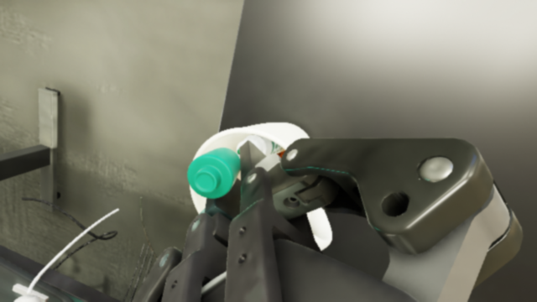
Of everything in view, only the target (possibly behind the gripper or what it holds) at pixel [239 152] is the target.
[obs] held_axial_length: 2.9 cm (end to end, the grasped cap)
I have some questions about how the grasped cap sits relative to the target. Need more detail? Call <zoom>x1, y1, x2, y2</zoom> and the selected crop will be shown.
<zoom>180, 130, 280, 230</zoom>
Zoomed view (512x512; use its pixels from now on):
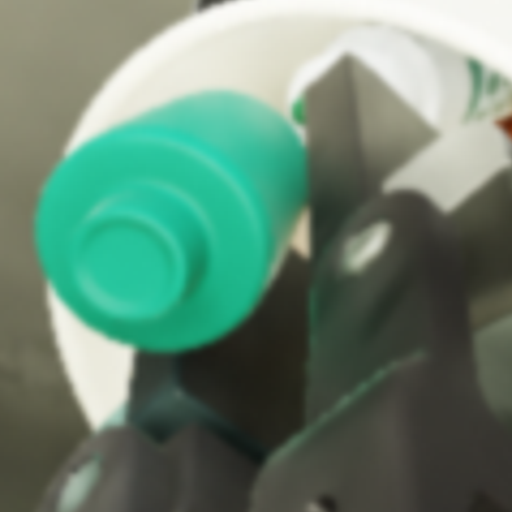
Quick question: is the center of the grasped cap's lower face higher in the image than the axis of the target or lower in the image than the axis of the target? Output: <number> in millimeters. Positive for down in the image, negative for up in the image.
+0.4
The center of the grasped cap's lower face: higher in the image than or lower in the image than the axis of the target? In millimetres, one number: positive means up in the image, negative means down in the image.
-0.4
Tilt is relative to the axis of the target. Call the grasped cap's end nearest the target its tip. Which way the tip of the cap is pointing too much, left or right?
It points too much to the left.
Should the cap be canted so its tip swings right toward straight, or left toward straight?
Right
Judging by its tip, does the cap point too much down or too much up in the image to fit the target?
down
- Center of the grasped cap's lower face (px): (227, 170)
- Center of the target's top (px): (305, 114)
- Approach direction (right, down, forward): [0.25, -0.24, 0.94]
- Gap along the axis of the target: 19.7 mm
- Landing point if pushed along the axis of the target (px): (301, 118)
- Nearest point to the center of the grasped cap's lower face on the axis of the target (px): (231, 166)
